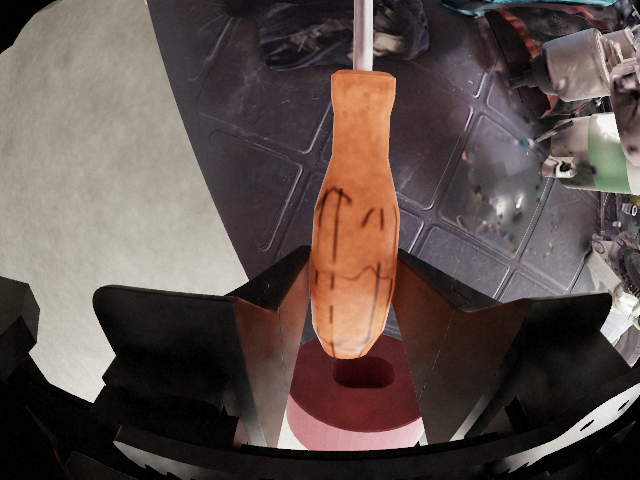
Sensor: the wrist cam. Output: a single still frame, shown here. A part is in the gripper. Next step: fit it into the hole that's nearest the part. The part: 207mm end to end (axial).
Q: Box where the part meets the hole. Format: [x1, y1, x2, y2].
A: [180, 100, 560, 480]
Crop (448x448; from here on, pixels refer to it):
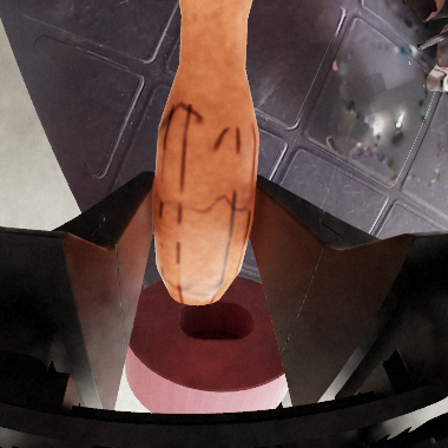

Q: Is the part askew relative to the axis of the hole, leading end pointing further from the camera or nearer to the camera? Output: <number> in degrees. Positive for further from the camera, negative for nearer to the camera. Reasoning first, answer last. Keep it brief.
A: If it were straight, the part would be seen about 54° from end-on
It's seen about 44° from end-on
Its tail end leans 54 - 44 = 10° nearer to the camera, so its leading end points further from the camera
=> 10

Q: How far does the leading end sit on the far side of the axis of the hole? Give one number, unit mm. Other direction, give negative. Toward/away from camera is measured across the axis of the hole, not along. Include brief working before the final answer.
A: Leading end at [195, 295], hole at [216, 320]
Gap along the axis ≈ 18.6 mm
Pushed straight in, it lands at [191, 331]
Its miss has a component of 14.0 px nearer to the camera
Scale that way ≈ 1.54 px/mm
Offset = 14.0 / 1.54 = 9.1 mm
=> -9.1

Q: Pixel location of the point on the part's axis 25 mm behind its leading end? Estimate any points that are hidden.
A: [200, 244]

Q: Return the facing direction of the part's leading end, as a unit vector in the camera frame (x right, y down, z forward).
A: [-0.01, 0.91, 0.42]

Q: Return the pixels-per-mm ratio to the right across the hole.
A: 2.3

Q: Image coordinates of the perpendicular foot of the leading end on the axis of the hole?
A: [221, 285]

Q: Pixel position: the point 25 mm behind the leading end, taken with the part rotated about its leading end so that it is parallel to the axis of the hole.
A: [200, 237]
